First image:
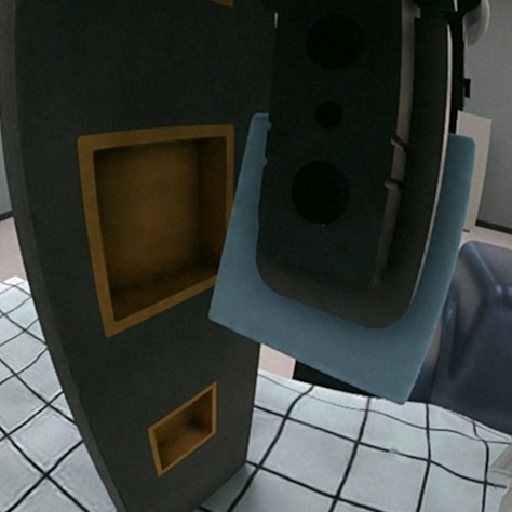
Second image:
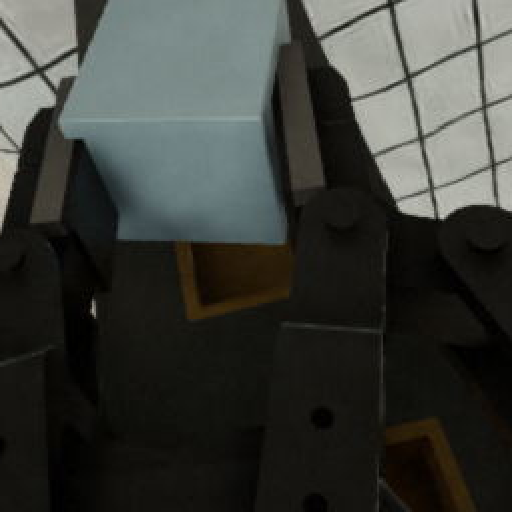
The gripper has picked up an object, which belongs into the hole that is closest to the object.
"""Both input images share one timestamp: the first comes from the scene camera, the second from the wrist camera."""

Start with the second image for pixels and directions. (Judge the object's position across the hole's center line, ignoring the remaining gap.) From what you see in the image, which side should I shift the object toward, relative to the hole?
The right
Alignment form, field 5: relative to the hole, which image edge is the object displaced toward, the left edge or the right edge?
Left edge
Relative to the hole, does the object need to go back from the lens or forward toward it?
Back from the lens, 3 mm.
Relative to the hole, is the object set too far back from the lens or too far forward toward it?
Too far forward toward the lens, 3 mm.
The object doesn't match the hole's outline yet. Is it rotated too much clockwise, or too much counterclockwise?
It's rotated too much clockwise.
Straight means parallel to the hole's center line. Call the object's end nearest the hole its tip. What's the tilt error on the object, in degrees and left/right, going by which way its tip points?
2° right
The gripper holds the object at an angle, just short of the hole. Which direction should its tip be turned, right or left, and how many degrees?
Left, 2 degrees
